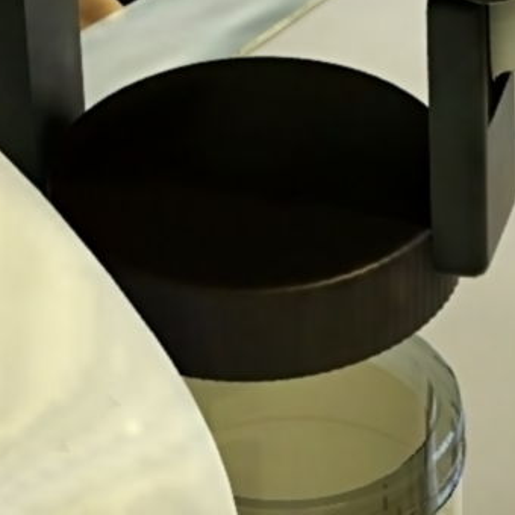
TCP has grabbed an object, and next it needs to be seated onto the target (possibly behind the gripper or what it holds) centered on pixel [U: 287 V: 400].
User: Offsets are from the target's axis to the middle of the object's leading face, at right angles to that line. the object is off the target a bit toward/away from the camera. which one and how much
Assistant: toward, 10.5 mm
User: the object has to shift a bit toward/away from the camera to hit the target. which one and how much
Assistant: away, 10.5 mm
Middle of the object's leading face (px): [256, 254]
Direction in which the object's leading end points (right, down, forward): [0.03, 0.83, 0.55]
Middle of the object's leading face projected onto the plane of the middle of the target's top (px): [263, 452]
